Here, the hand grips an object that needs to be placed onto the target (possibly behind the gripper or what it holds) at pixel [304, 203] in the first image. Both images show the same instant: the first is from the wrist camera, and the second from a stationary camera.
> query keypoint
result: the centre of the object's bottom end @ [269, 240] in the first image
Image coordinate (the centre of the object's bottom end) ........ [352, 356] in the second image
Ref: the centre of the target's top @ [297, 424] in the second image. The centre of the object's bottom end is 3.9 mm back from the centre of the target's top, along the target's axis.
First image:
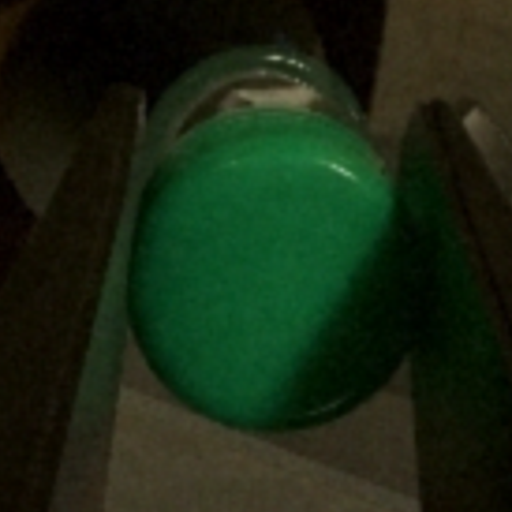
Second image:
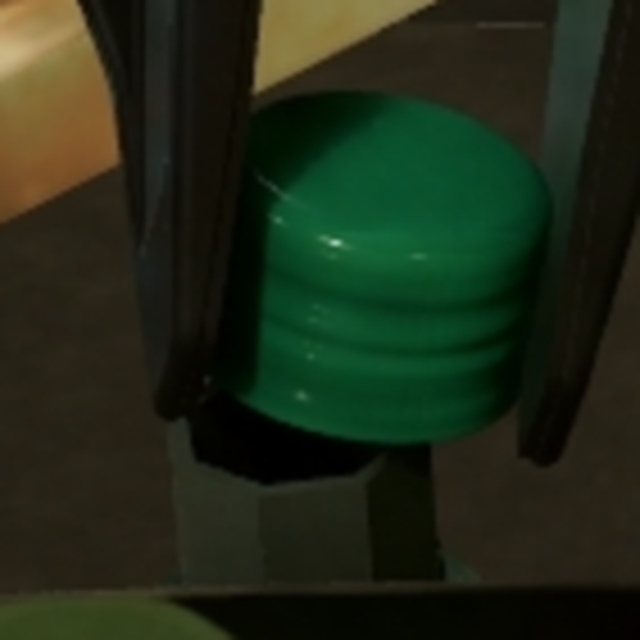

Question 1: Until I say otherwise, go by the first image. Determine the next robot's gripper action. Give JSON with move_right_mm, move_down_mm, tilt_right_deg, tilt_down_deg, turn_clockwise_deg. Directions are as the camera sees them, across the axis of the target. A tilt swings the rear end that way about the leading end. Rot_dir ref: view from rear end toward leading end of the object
{"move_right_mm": 4.6, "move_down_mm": -2.3, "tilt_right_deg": 14, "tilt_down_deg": 0, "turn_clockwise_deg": 0}
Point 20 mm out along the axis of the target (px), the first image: [374, 256]
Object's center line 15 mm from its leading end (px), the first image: [276, 286]
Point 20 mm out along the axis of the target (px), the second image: [278, 191]
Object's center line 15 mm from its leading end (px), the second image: [387, 181]
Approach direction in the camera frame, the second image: [0.06, 0.87, 0.48]
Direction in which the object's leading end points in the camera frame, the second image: [-0.17, 0.88, 0.45]
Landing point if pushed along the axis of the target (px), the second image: [356, 402]
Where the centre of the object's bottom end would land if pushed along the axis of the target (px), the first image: [258, 230]
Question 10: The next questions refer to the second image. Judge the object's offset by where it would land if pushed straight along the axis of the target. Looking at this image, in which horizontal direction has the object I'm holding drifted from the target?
To the right.
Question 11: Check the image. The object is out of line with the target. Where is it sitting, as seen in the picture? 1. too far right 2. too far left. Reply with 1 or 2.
1
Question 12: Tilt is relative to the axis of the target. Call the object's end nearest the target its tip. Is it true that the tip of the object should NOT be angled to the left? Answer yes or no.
yes
